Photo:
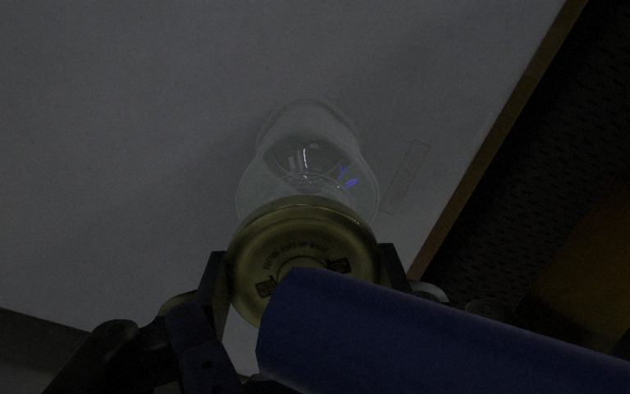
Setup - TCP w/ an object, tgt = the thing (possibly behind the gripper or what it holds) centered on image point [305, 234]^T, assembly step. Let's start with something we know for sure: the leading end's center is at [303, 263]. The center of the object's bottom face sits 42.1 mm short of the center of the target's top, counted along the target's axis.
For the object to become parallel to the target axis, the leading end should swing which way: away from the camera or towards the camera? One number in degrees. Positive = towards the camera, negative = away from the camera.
1
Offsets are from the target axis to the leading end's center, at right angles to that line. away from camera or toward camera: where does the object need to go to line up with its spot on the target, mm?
away from camera, 9.4 mm
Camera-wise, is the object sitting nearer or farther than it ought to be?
nearer
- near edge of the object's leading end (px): [304, 193]
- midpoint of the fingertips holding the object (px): [303, 261]
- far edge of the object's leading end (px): [302, 325]
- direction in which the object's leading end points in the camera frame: [-0.03, -0.39, 0.92]
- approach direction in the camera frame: [-0.01, -0.41, 0.91]
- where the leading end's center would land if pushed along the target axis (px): [304, 218]
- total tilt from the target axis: 2°
